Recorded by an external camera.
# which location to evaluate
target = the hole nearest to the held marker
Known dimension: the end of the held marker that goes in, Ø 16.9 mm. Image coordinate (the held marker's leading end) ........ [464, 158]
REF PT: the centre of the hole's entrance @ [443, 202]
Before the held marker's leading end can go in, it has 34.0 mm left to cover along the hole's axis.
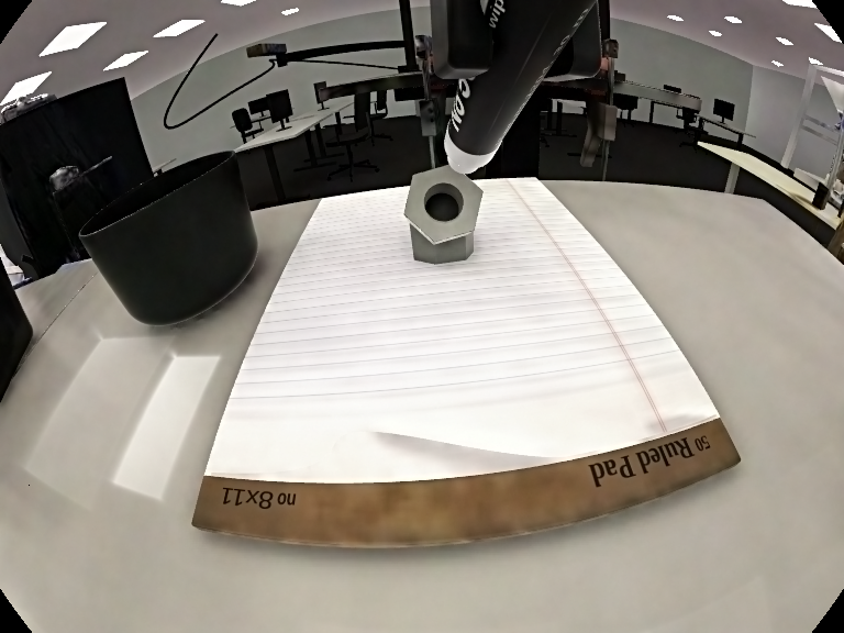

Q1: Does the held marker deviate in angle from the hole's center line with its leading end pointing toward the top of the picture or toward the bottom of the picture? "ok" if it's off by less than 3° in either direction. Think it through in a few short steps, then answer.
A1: Leading end at [464, 158]
50 mm back along its center line: [495, 84]
If it were straight, that would be at [484, 102]
The difference has a component of 19.7 px toward the top of the picture
At about 3.68 px/mm, that's 19.7 / 3.68 = 5.4 mm
Its rear end leans asin(5.4 / 50) = 6° that way, so its leading end points toward the bottom of the picture
=> Down

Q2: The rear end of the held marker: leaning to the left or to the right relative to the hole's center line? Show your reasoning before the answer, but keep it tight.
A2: Leading end at [464, 158]
50 mm back along its center line: [495, 84]
If it were straight, that would be at [484, 102]
The difference has a component of 12.7 px to the right
At about 4.33 px/mm, that's 12.7 / 4.33 = 2.9 mm
Its rear end leans asin(2.9 / 50) = 3° that way, so its leading end points to the left
=> Right

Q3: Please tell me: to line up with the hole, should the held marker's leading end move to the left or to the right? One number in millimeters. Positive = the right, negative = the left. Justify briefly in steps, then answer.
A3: Leading end at [464, 158], hole at [443, 202]
Gap along the axis ≈ 34.0 mm
Pushed straight in, it lands at [457, 178]
Its miss has a component of 13.7 px to the right
Scale that way ≈ 2.19 px/mm
Offset = 13.7 / 2.19 = 6.3 mm
=> -6.3

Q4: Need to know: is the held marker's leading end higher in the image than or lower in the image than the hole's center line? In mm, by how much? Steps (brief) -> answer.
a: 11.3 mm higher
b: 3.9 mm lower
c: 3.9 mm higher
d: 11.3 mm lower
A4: Leading end at [464, 158], hole at [443, 202]
Gap along the axis ≈ 34.0 mm
Pushed straight in, it lands at [457, 178]
Its miss has a component of 23.8 px toward the top of the picture
Scale that way ≈ 2.11 px/mm
Offset = 23.8 / 2.11 = 11.3 mm
=> a

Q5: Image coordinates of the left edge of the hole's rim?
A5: [423, 201]

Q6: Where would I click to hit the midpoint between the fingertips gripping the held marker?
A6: [514, 71]

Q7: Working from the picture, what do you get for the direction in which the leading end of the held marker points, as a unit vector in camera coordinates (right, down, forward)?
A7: [-0.03, -0.07, 1.00]

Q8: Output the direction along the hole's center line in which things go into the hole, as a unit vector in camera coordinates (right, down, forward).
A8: [0.03, -0.18, 0.98]
